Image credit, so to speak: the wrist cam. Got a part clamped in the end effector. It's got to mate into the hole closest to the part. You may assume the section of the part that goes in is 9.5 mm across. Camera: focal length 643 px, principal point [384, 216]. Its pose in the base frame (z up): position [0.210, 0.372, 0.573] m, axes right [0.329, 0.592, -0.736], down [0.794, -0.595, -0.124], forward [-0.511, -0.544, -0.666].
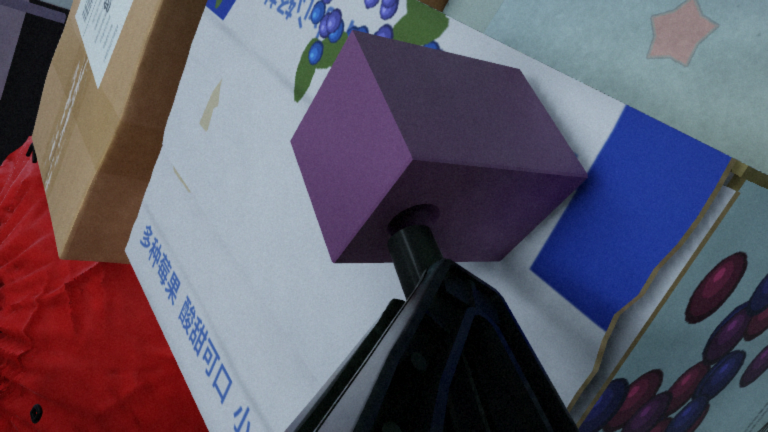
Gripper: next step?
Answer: Move the part 2.1 mm to the right and 1.6 mm further from the camera. Then slide it straight in.

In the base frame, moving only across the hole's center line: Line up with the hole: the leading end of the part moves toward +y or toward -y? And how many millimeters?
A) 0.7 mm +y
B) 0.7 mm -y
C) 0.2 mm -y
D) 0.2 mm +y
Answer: A

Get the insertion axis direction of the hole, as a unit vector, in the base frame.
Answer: [-1.00, 0.00, 0.00]

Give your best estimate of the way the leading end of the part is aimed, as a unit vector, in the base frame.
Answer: [-1.00, 0.02, -0.01]

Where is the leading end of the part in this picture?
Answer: [409, 238]

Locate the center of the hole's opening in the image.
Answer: [413, 221]

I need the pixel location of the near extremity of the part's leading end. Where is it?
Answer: [404, 227]

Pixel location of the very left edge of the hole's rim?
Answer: [387, 232]

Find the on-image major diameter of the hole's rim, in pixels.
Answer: 56 px

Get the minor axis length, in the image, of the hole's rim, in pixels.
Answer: 27 px

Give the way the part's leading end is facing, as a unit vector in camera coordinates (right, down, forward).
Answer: [-0.31, -0.80, 0.51]

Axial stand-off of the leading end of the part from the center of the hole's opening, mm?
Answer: 4.0 mm

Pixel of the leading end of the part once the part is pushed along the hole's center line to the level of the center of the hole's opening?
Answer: [402, 221]

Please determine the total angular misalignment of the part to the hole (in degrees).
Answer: 1°
